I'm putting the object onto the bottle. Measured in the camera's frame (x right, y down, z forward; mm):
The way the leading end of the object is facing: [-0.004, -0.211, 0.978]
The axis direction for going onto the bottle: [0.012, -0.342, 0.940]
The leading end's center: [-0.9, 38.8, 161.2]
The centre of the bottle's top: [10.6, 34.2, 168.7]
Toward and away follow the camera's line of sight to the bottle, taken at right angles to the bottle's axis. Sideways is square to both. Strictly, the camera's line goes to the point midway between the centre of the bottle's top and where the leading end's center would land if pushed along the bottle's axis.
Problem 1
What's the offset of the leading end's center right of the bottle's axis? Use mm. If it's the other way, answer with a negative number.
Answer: -11.5

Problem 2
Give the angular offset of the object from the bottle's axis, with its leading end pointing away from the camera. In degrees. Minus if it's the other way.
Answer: 8

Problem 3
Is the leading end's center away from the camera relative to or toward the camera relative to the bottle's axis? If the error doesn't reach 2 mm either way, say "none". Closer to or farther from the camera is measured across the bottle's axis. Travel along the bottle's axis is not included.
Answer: none

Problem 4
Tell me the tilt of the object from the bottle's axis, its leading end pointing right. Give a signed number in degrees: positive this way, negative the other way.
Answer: -1
